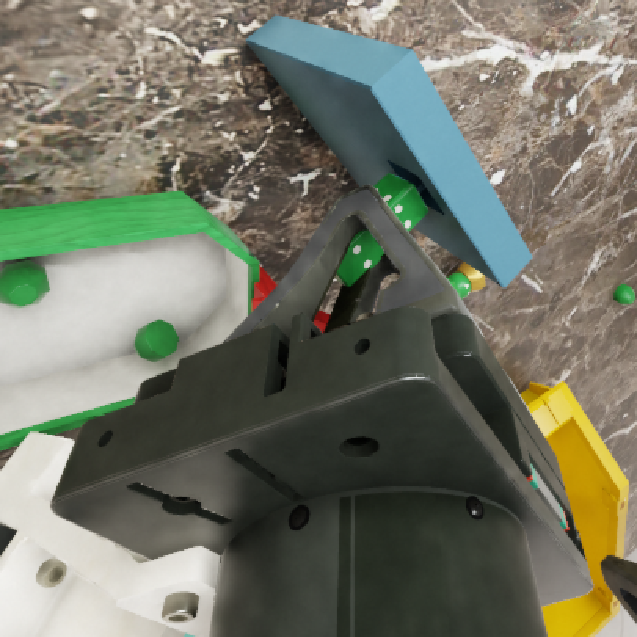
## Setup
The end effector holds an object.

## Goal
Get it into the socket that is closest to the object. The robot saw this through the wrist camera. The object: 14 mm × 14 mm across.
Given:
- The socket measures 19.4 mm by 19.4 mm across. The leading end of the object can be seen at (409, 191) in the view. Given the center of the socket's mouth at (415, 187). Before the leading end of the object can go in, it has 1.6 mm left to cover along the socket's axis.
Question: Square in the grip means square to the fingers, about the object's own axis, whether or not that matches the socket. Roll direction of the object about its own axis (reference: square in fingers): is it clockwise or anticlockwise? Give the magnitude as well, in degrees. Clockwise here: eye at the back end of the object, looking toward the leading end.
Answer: clockwise, 1°

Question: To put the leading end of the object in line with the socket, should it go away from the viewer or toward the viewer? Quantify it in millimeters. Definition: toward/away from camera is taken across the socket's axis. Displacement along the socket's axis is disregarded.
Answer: Hard to tell from this view: probably between 9.0 mm toward and 2.0 mm away. I'd look again from closer, or from another side.

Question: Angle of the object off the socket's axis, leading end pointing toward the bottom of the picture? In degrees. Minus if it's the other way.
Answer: 1

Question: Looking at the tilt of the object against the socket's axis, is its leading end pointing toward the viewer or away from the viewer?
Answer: away
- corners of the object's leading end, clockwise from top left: (387, 170), (413, 182), (431, 212), (405, 199)
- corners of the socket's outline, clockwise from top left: (385, 158), (418, 176), (446, 216), (412, 196)
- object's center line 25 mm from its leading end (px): (354, 244)
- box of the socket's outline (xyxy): [385, 158, 446, 216]
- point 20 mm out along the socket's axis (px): (371, 231)
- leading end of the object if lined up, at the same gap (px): (411, 190)
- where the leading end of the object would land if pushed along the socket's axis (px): (413, 187)
